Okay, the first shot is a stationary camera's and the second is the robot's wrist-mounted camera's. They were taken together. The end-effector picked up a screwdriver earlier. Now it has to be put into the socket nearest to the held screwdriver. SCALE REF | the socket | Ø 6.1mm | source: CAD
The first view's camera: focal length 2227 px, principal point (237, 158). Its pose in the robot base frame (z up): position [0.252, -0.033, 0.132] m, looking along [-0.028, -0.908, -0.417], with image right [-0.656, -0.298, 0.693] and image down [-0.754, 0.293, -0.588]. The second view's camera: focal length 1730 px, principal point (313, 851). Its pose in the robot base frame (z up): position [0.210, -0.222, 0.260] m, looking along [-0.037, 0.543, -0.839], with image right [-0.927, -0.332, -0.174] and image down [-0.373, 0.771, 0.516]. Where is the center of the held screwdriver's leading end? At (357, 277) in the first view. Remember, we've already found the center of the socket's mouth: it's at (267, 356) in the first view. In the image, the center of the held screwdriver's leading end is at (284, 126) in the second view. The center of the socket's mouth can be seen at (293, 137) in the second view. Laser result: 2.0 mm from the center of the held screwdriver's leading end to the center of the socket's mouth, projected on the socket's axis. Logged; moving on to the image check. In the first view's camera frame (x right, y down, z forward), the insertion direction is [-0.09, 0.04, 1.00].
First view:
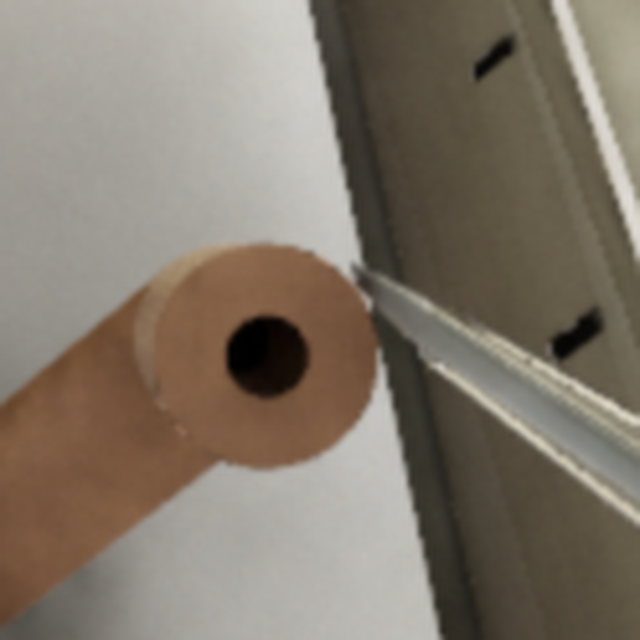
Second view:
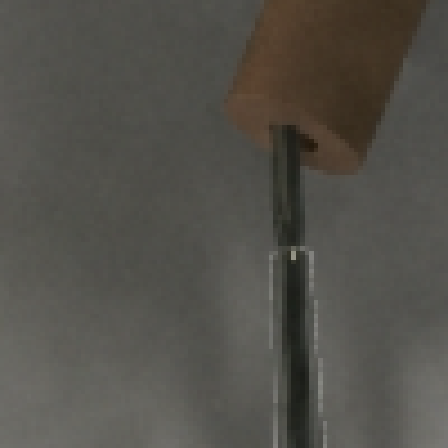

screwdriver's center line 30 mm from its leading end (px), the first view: (571, 424)
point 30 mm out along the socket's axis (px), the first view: (317, 381)
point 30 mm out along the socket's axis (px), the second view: (193, 389)
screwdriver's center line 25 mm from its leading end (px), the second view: (296, 360)
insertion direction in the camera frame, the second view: [0.37, -0.93, -0.05]
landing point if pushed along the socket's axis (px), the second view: (291, 108)
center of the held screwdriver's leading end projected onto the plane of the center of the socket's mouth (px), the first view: (353, 277)
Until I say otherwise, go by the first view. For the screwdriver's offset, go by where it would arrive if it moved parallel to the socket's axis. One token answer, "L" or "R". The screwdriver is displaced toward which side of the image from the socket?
R
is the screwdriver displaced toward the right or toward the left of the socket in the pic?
toward the right
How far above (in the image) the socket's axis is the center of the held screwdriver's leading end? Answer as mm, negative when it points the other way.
5.9
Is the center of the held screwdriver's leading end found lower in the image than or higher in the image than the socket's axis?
higher
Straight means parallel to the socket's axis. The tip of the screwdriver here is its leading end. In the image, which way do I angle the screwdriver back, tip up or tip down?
Tip down
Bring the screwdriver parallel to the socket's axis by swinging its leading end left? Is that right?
no
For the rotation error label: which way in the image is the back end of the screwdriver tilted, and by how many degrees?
Right, 18.0°
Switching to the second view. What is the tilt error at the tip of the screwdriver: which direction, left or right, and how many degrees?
Left, 24.3°
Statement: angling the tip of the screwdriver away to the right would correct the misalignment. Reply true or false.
true
